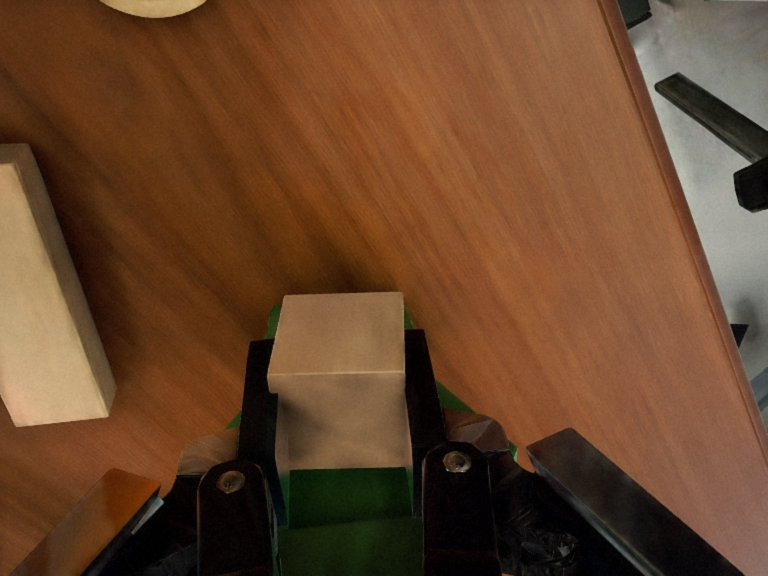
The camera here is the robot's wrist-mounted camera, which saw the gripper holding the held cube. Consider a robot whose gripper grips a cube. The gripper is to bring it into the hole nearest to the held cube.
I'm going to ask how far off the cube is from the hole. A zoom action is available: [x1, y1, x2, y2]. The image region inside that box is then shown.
[240, 246, 570, 576]
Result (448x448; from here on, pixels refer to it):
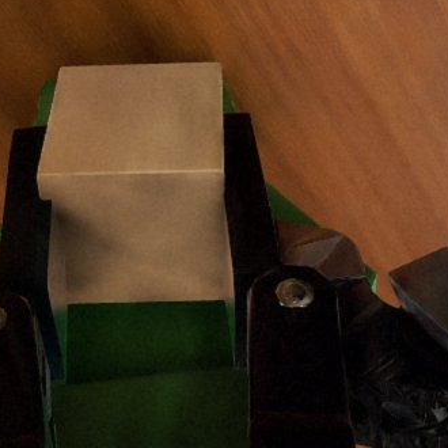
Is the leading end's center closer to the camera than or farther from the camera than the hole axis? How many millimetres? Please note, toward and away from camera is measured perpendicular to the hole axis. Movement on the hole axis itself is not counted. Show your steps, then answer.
Leading end at (147, 240), hole at (148, 296)
Gap along the axis ≈ 10.4 mm
Pushed straight in, it lands at (151, 280)
Its miss has a component of 15.9 px farther from the camera
Scale that way ≈ 4.2 px/mm
Offset = 15.9 / 4.2 = 3.8 mm
So: 3.8 mm farther
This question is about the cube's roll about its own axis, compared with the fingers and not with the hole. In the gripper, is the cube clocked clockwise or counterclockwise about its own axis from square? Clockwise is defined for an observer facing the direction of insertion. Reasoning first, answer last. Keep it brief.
Across its leading end, its midline runs from (68, 242) to (226, 238)
Square in the fingers, that would run from (68, 247) to (225, 233)
So it's rolled about 5° clockwise
So: clockwise
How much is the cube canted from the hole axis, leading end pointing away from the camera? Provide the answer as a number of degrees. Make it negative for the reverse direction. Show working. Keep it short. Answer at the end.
If it were straight, the cube would be seen about 44° from end-on
It's seen about 45° from end-on
Its tail end leans 45 - 44 = 1° farther from the camera, so its leading end points closer to the camera
So: -1
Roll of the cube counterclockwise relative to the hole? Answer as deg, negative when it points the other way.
-6
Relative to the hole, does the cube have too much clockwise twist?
Yes.
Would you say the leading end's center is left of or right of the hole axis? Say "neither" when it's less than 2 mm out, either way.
neither
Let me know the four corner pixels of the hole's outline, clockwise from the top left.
(59, 238), (226, 220), (251, 363), (56, 386)
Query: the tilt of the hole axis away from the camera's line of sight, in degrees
41
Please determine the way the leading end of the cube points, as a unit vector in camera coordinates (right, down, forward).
[0.04, 0.83, 0.56]
